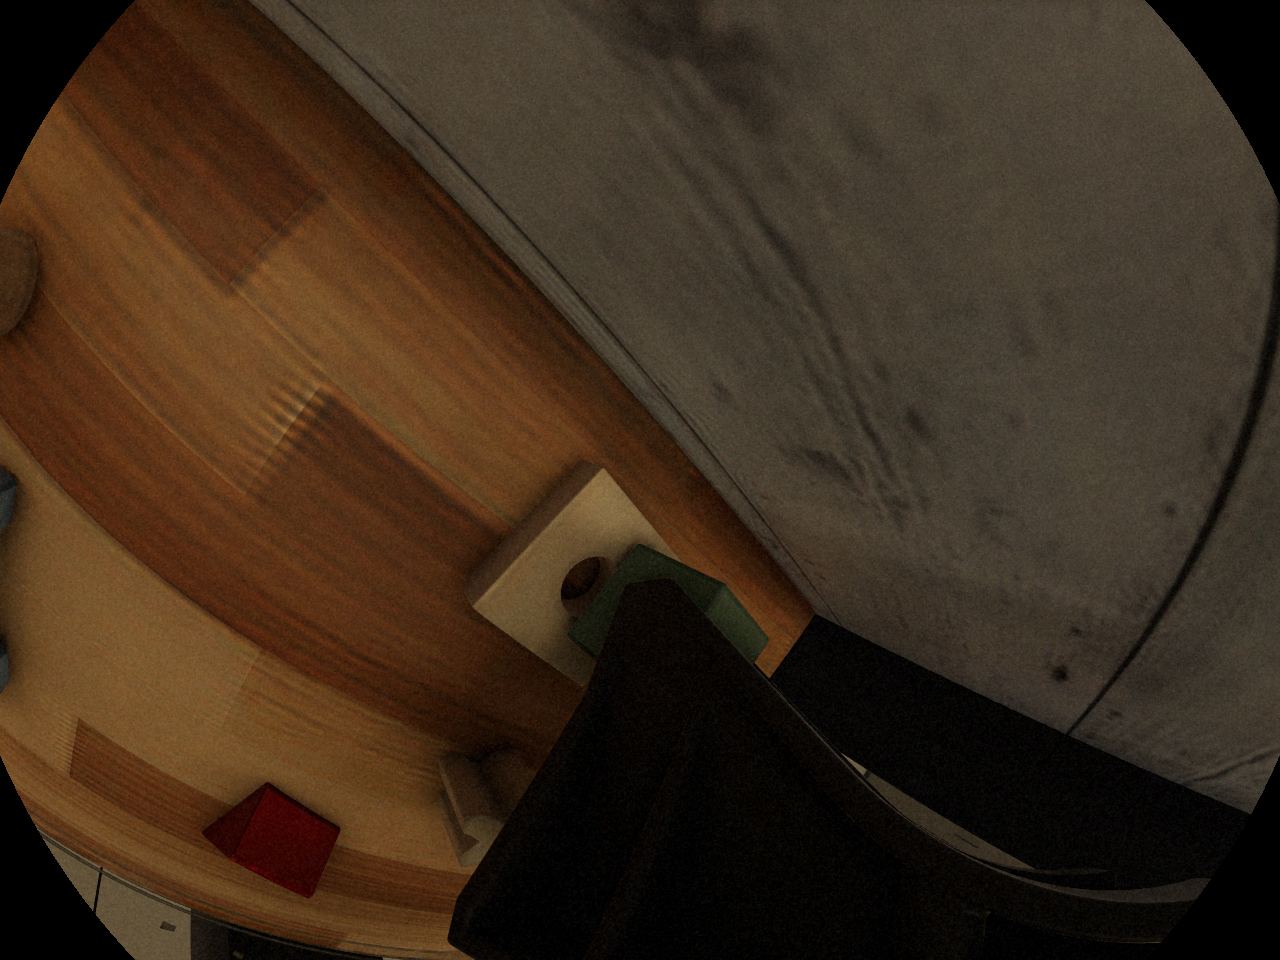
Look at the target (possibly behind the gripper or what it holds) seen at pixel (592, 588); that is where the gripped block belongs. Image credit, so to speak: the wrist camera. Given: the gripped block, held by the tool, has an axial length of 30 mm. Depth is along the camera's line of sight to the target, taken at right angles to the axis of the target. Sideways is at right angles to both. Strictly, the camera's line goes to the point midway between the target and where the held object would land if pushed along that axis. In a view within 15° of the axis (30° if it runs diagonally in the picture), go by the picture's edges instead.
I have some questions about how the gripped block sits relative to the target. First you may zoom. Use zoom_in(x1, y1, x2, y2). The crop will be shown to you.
zoom_in(410, 410, 900, 900)
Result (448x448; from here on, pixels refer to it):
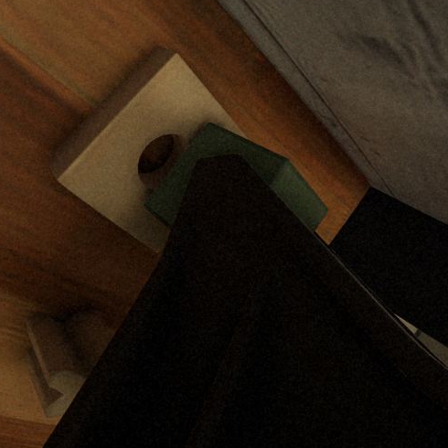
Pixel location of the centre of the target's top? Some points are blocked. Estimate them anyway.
[167, 163]
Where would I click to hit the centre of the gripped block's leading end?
[203, 187]
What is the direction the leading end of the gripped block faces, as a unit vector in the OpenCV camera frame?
[-0.61, -0.20, 0.76]
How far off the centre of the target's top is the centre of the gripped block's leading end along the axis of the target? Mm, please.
2.4 mm
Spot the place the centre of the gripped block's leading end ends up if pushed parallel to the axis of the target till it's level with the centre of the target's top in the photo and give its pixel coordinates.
[199, 183]
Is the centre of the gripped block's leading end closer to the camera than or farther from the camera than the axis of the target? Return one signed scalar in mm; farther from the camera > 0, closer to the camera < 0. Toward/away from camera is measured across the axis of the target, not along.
13.5
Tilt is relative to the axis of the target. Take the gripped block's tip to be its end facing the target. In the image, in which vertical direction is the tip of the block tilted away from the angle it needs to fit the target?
Down
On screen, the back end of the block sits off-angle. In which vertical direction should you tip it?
Down
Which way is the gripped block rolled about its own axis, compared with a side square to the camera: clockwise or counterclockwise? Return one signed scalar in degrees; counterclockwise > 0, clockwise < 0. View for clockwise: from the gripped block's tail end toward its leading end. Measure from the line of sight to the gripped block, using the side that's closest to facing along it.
-4.5
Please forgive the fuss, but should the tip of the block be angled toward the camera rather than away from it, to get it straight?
No
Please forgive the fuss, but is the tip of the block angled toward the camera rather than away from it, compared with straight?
Yes
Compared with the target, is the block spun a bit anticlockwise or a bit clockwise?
anticlockwise
